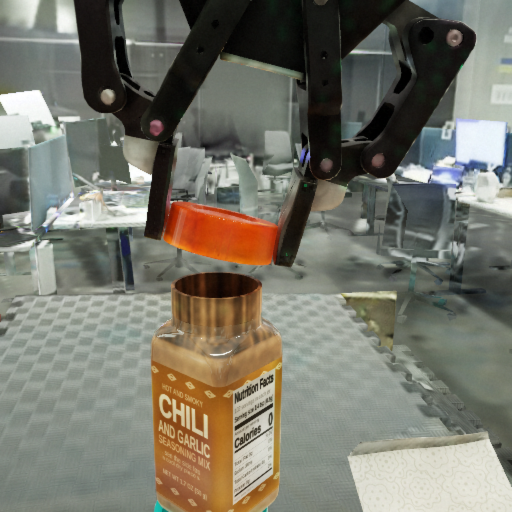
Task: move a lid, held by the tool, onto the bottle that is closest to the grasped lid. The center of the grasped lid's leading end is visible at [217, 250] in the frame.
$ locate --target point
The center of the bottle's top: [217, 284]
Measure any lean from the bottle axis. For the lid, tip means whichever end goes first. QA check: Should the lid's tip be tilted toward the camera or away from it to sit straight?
The tip should be tilted 5° away from the camera.

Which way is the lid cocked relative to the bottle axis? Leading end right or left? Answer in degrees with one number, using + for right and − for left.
-13

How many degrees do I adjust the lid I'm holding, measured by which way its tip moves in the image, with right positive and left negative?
13°
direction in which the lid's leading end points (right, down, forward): [-0.23, 0.96, 0.15]
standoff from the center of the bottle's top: 14.3 mm
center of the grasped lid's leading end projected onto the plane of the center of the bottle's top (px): [217, 283]
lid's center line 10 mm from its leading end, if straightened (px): [217, 225]
